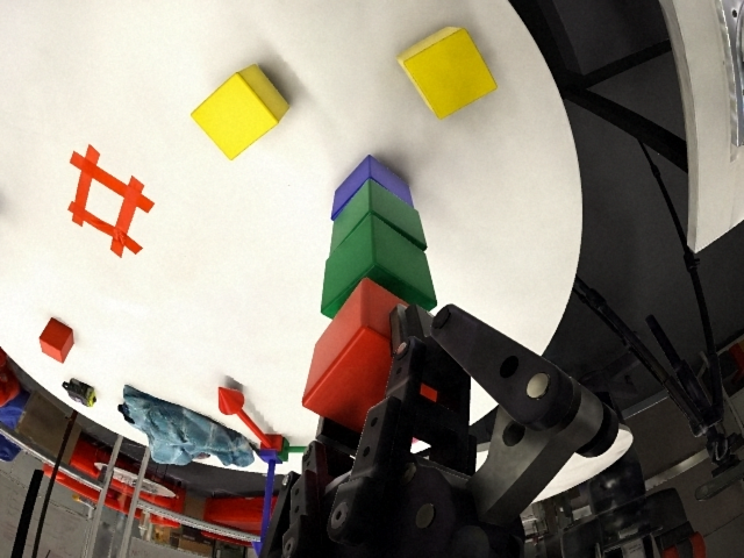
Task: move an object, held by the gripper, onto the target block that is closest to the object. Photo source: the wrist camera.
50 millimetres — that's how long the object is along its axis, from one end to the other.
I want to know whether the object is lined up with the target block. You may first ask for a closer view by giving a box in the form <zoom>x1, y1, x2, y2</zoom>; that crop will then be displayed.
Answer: <zoom>240, 220, 520, 500</zoom>
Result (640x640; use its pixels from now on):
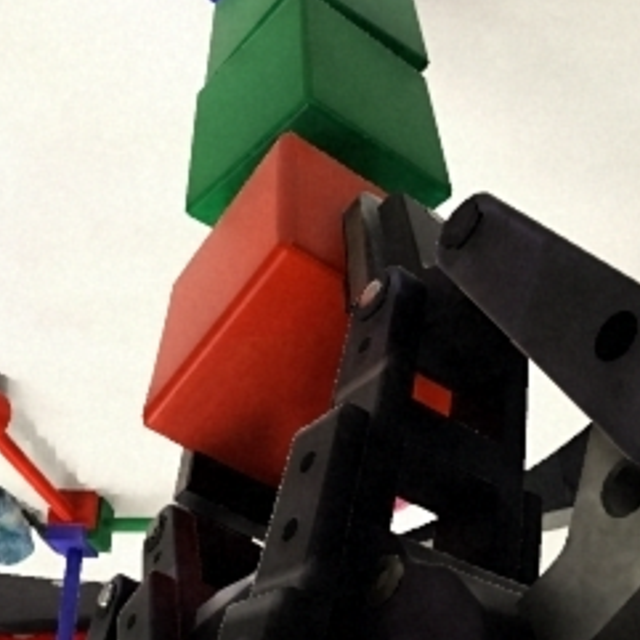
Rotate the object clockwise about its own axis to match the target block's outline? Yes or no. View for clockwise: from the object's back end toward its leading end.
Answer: Yes
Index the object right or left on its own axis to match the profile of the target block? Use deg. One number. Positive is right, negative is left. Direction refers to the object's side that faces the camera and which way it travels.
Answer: 6
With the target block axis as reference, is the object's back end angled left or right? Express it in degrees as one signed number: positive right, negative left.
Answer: 0
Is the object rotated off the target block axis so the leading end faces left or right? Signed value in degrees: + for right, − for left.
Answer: 0
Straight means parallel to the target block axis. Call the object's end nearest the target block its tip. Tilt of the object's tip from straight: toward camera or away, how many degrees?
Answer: Away, 20°
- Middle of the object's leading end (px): (313, 264)
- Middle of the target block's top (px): (318, 206)
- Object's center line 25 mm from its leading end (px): (315, 325)
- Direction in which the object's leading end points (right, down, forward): [-0.01, -0.37, 0.93]
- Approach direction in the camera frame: [-0.03, -0.66, 0.75]
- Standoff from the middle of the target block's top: 18.7 mm
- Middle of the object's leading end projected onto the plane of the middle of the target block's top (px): (310, 206)
